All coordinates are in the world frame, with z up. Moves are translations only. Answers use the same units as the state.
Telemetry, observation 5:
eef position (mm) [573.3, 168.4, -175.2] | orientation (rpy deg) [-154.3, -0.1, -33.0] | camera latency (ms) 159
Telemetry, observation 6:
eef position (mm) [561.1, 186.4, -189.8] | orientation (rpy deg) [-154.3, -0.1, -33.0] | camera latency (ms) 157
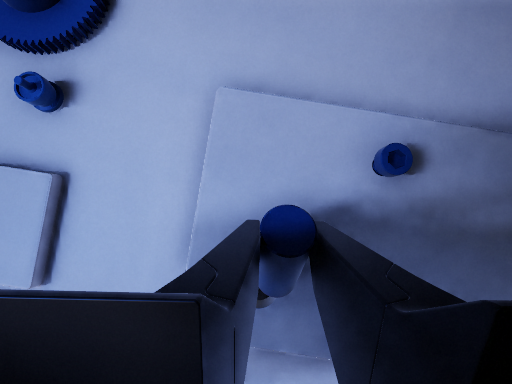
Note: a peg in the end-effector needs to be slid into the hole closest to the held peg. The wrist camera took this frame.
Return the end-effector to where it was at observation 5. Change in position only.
[12.2, -18.0, 14.6]
